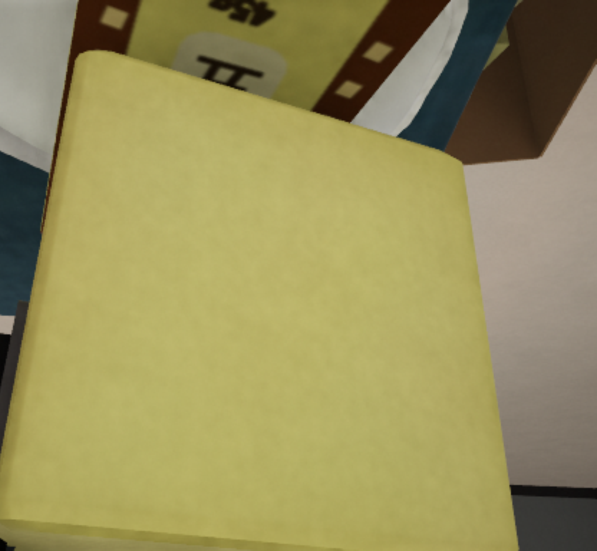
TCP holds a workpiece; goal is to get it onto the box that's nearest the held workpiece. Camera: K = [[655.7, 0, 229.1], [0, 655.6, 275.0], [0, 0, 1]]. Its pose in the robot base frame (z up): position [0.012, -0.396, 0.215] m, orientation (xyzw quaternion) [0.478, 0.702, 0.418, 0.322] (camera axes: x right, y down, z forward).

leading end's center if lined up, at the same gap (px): (182, 215)
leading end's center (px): (223, 205)
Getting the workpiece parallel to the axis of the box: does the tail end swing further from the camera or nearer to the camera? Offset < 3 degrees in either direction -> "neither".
neither
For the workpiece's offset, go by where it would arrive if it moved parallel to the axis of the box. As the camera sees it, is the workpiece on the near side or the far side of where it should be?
the near side
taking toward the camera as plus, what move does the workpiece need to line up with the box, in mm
-5.8 mm
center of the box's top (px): (188, 146)
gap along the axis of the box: 19.3 mm
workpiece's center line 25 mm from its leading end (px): (216, 311)
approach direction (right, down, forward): [0.05, -0.89, 0.44]
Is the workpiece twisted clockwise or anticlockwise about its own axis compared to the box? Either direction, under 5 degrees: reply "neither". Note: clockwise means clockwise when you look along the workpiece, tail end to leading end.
neither
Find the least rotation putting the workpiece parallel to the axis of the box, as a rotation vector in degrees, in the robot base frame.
[0, 0, 0]
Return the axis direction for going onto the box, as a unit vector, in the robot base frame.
[0.00, 0.00, -1.00]
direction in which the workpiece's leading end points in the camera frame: [0.05, -0.89, 0.45]
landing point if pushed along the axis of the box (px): (228, 134)
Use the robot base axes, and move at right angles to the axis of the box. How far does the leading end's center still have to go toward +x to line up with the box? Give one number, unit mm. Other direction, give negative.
7.9
